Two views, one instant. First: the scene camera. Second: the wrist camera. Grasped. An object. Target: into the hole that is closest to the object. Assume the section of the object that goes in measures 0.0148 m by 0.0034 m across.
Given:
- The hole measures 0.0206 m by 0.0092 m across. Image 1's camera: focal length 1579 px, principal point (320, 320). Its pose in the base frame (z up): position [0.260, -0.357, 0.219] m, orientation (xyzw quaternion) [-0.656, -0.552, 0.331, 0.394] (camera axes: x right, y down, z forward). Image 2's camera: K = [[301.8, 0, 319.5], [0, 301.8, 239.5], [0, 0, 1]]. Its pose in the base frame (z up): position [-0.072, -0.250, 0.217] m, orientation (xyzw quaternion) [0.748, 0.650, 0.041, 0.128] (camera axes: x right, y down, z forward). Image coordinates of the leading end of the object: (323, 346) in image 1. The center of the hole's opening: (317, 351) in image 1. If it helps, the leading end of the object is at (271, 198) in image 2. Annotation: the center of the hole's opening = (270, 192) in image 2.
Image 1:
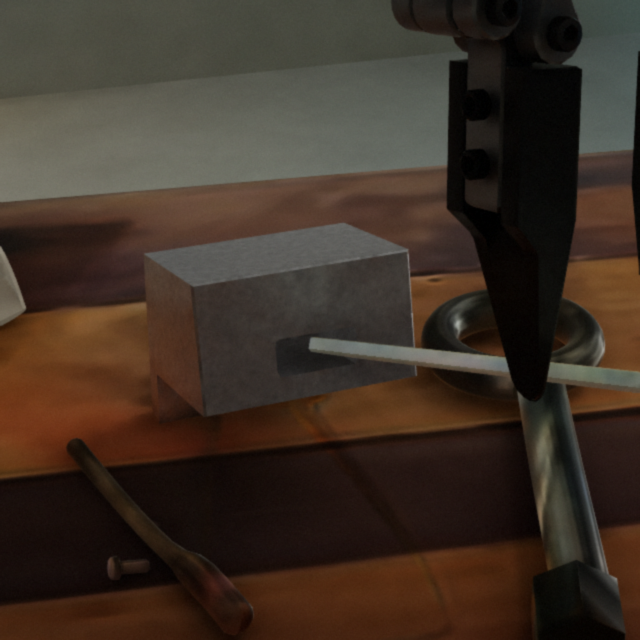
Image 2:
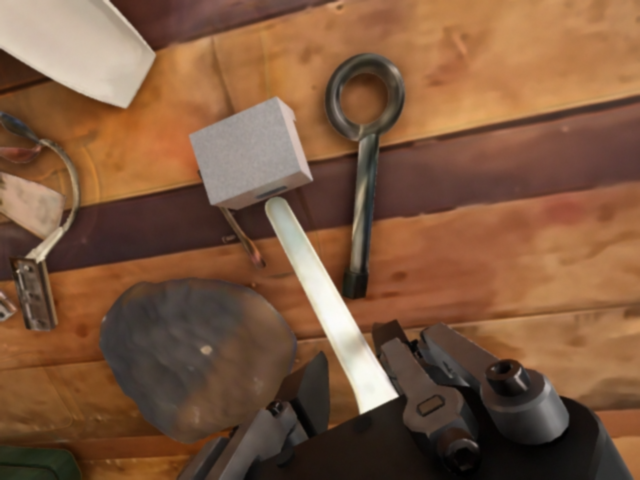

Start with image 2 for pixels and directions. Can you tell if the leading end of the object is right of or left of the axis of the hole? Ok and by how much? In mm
0.6 mm left

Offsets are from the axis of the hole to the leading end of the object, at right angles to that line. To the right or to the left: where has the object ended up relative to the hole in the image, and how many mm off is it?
To the left, 0.6 mm

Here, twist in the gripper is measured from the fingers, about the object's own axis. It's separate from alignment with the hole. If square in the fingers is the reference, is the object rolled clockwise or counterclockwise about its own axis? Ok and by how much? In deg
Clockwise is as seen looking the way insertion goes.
16° clockwise

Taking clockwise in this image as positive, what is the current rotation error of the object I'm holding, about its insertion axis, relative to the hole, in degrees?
+19°

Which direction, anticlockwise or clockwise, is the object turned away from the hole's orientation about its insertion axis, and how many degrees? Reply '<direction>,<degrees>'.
clockwise,19

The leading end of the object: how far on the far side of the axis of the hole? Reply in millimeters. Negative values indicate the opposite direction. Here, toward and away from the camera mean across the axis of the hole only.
-2.3

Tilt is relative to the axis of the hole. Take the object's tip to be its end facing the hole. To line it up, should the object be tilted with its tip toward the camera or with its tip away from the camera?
Tilt it 10° with its tip toward the camera.

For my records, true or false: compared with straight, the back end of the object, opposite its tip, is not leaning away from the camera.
True
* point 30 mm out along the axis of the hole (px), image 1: (366, 382)
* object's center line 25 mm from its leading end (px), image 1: (383, 353)
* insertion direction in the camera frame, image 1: [-0.36, -0.21, 0.91]
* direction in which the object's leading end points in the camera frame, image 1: [-0.53, -0.05, 0.84]
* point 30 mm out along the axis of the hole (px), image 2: (286, 239)
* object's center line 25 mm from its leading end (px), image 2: (290, 234)
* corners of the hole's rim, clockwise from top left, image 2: (252, 197), (284, 185), (288, 188), (258, 199)
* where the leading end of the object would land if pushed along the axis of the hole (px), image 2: (269, 192)
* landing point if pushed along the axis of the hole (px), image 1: (316, 342)
